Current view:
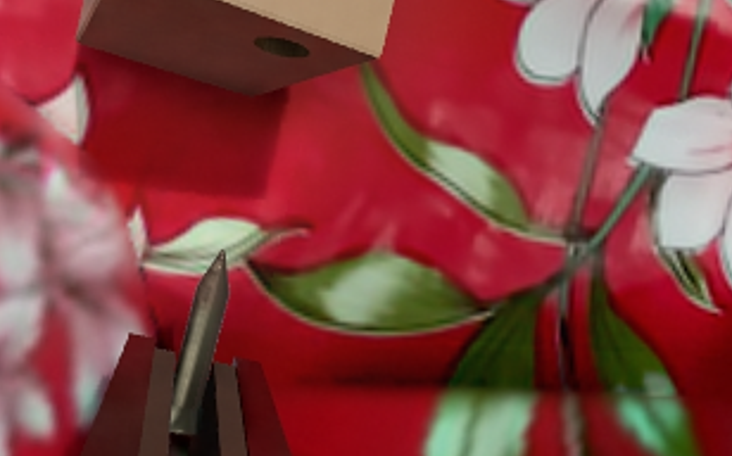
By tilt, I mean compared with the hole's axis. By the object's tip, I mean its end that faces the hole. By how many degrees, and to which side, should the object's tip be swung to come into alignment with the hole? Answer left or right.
2 degrees, left
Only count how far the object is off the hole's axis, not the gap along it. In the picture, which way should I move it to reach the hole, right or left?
right
